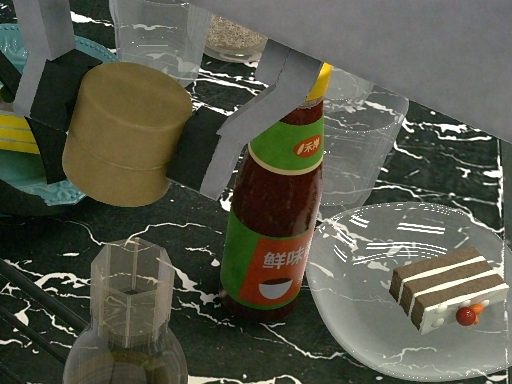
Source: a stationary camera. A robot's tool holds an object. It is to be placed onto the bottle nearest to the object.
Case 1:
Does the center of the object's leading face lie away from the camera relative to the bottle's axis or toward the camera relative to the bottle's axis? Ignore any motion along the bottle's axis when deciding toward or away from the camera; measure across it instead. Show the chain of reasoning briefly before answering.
Bottom at [116, 171], bottle at [133, 267]
Gap along the axis ≈ 35.1 mm
Pushed straight on, it lands at [112, 259]
Its miss has a component of 7.2 px away from the camera
Scale that way ≈ 2.58 px/mm
Offset = 7.2 / 2.58 = 2.8 mm
So: Away

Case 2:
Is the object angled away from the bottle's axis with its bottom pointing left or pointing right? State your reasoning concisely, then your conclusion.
Bottom at [116, 171]
20 mm back along its center line: [133, 112]
If it were straight, that would be at [118, 114]
The difference has a component of 14.0 px right
At about 3.95 px/mm, that's 14.0 / 3.95 = 3.5 mm
Its back end leans asin(3.5 / 20) = 10° that way, so its bottom points left
So: Left

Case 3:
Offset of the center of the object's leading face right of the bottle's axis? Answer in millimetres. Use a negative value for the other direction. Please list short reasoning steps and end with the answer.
Bottom at [116, 171], bottle at [133, 267]
Gap along the axis ≈ 35.1 mm
Pushed straight on, it lands at [112, 259]
Its miss has a component of 21.3 px left
Scale that way ≈ 3.47 px/mm
Offset = 21.3 / 3.47 = 6.1 mm
So: -6.1

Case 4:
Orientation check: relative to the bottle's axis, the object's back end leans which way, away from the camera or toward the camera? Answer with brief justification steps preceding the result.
Bottom at [116, 171]
20 mm back along its center line: [133, 112]
If it were straight, that would be at [118, 114]
The difference has a component of 4.4 px away from the camera
At about 2.54 px/mm, that's 4.4 / 2.54 = 1.7 mm
Its back end leans asin(1.7 / 20) = 5° that way, so its bottom points toward the camera
So: Away
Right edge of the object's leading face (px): [169, 182]
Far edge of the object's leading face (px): [117, 138]
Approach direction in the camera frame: [-0.12, 0.71, 0.69]
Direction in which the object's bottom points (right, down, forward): [-0.29, 0.75, 0.59]
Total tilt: 11 degrees
